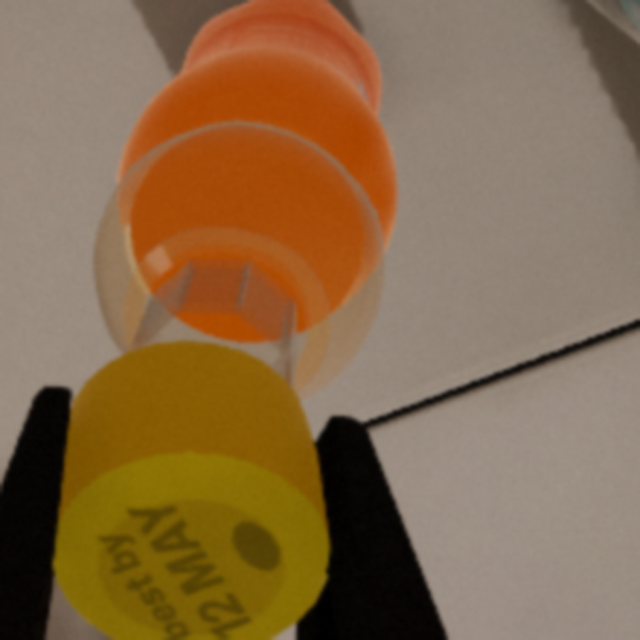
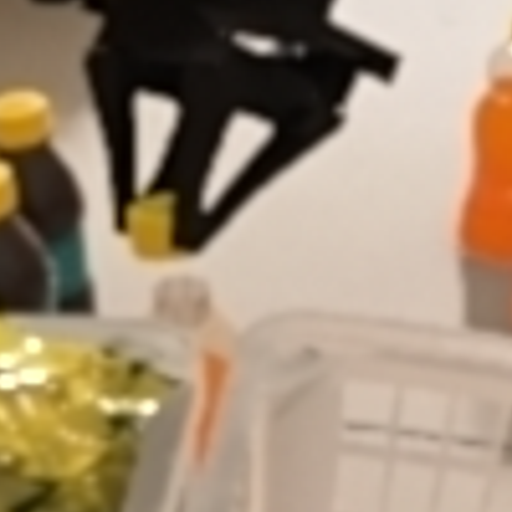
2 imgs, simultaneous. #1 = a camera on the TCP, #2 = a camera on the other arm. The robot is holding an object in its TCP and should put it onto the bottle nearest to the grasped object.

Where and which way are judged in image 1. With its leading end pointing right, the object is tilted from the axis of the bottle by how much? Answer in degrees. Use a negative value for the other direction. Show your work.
Leading end at [186, 440]
10 mm back along its center line: [188, 504]
If it were straight, that would be at [173, 492]
The difference has a component of 17.8 px right
At about 9.62 px/mm, that's 17.8 / 9.62 = 1.9 mm
Its back end leans asin(1.9 / 10) = 11° that way, so its leading end points left
Answer: -11

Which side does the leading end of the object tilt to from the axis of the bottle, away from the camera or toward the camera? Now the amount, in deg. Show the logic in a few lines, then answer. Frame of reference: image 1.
Leading end at [186, 440]
10 mm back along its center line: [188, 504]
If it were straight, that would be at [173, 492]
The difference has a component of 8.7 px away from the camera
At about 7.98 px/mm, that's 8.7 / 7.98 = 1.1 mm
Its back end leans asin(1.1 / 10) = 6° that way, so its leading end points toward the camera
Answer: 6° toward

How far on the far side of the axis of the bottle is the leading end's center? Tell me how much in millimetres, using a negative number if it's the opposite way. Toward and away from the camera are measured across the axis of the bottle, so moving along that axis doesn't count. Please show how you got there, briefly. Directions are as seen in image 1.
Image 1: leading end at [186, 440], bottle at [211, 375]
Image 2: leading end at [169, 248], bottle at [181, 289]
Let g be the gap along the axis, d the offset away from image 1's camera, and s the offset to the right in image 1
s ≈ -1.1 mm
In image 1 it looks 7.8 mm out along the axis: 0.5 g + 0.87 d + 0.01 s = 7.8
In image 2 it looks 17.6 mm out along the axis: 0.8 g + 0.38 d + 0.47 s = 17.6
Solving: g = 25.3 mm, d = -5.6 mm
Answer: -5.6
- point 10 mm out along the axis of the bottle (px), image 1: [202, 413]
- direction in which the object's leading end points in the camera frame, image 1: [0.04, -0.45, 0.89]
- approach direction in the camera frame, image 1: [0.21, -0.32, 0.93]
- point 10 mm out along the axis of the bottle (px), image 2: [180, 271]
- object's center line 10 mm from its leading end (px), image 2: [167, 226]
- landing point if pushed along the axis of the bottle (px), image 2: [172, 296]
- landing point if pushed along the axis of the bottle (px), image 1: [212, 338]

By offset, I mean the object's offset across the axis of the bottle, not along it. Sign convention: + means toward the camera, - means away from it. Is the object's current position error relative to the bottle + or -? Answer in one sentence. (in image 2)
The error is +.

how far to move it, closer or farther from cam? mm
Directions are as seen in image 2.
farther, 4.2 mm

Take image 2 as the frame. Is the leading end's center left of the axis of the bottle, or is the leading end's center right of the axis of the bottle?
left
